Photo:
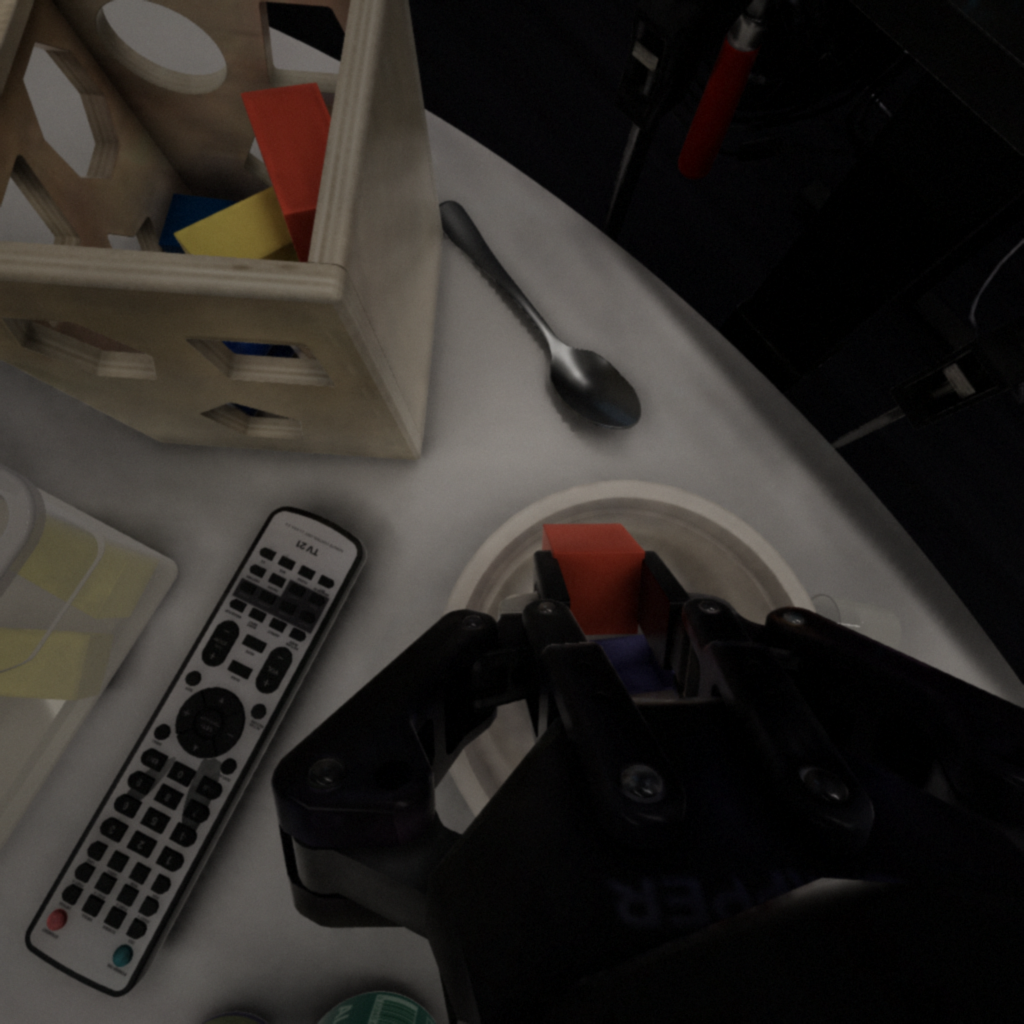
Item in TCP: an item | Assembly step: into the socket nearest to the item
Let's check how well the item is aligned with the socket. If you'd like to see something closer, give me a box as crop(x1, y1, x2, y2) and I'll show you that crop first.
crop(470, 500, 730, 760)
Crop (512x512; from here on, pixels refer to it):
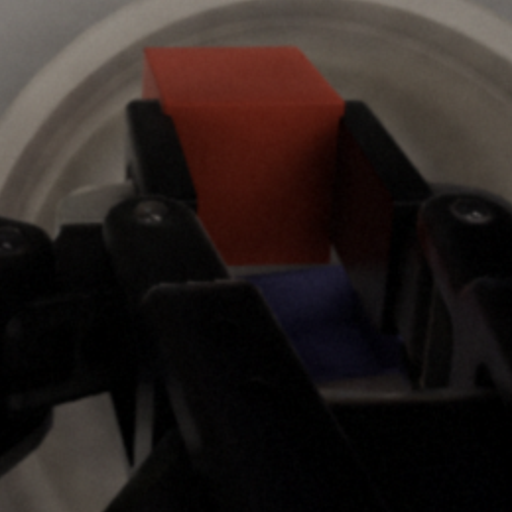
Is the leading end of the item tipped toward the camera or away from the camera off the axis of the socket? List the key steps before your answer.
If it were straight, the item would be seen about 59° from end-on
It's seen about 63° from end-on
Its tail end leans 63 - 59 = 4° away from the camera, so its leading end points toward the camera
Answer: Toward
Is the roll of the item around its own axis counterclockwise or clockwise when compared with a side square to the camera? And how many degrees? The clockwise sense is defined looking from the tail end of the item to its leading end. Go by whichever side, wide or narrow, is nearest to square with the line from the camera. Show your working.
Across its leading end, its midline runs from (147, 227) to (307, 224)
Square to the camera, that would run from (147, 219) to (310, 232)
So it's rolled about 13° counterclockwise
Answer: Counterclockwise, 13 degrees
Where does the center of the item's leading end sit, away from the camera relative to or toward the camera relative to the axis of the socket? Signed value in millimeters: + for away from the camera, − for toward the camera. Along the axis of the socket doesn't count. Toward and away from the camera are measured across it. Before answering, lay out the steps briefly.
Leading end at (227, 225), socket at (303, 321)
Gap along the axis ≈ 19.8 mm
Pushed straight in, it lands at (231, 318)
Its miss has a component of 1.3 px away from the camera
Scale that way ≈ 3.26 px/mm
Offset = 1.3 / 3.26 = 0.4 mm
Answer: 0.4
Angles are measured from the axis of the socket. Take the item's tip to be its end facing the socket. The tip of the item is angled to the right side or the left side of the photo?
It is angled to the left side.
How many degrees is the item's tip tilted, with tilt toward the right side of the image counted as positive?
-4°
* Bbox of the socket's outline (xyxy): [206, 267, 415, 385]
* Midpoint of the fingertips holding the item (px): (239, 148)
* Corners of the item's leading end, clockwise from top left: (138, 192), (286, 189), (331, 264), (158, 268)
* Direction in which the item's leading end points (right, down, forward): [-0.01, 0.96, 0.27]
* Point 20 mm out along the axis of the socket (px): (302, 226)
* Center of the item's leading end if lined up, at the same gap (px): (302, 227)
